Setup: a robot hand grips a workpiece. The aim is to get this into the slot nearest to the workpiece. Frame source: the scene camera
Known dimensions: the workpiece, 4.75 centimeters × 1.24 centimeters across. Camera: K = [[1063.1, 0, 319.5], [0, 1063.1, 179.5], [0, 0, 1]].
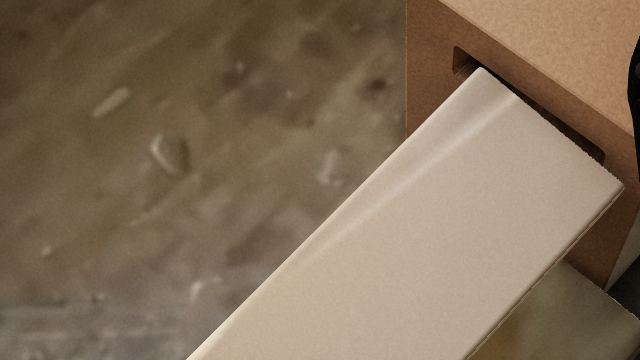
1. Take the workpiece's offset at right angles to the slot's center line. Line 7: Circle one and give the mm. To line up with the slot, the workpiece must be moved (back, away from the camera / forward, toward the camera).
Back, away from the camera, 6 mm

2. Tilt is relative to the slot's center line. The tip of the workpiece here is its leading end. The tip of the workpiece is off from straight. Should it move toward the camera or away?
away

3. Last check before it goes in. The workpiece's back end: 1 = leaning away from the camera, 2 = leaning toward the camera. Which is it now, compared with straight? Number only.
1

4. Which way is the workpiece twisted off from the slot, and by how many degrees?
Clockwise, 8°

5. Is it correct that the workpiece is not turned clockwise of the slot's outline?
No

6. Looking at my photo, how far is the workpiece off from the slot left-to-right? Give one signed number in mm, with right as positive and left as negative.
+8 mm

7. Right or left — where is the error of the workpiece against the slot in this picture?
Right

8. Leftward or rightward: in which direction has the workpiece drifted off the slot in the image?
Rightward
